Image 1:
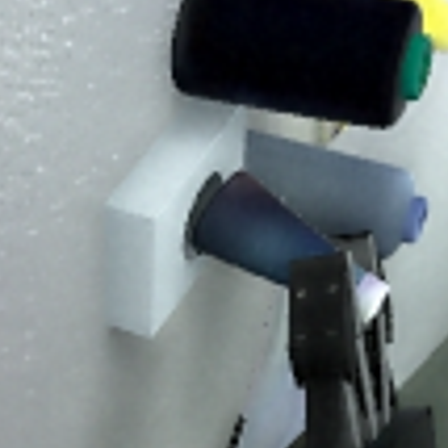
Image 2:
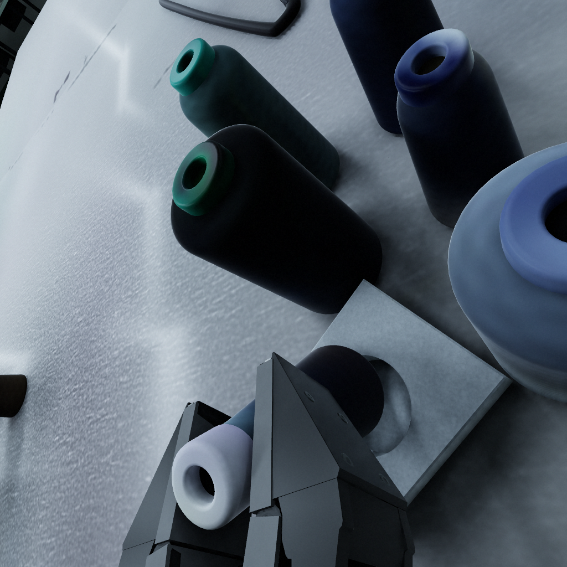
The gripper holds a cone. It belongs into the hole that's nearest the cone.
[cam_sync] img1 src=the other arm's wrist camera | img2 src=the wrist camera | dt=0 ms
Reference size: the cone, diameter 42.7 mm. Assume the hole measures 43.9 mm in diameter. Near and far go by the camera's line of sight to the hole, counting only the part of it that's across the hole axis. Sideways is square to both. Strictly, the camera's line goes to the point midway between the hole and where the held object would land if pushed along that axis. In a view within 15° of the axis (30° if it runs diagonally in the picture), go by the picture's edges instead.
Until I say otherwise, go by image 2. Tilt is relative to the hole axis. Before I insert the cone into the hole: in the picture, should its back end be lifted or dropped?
Lifted

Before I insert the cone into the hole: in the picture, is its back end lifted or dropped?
Dropped

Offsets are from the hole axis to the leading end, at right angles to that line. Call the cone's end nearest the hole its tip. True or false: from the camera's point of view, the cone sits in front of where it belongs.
False

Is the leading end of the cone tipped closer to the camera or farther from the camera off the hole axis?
Farther

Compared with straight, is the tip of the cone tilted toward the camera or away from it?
The tip is tilted 7° away from the camera.

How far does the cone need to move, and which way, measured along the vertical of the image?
4.8 mm toward the bottom

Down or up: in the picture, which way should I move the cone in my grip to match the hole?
down
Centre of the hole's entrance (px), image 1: (203, 217)
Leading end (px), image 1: (216, 207)
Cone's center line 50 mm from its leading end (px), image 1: (304, 261)
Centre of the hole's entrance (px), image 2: (362, 403)
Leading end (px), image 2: (338, 391)
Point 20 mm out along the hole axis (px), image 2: (342, 402)
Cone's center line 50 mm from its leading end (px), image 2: (285, 427)
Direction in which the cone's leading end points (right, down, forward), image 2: [0.50, 0.03, 0.87]
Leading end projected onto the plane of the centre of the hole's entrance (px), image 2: (345, 391)
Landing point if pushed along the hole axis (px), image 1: (202, 203)

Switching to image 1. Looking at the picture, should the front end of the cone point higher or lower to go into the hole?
lower
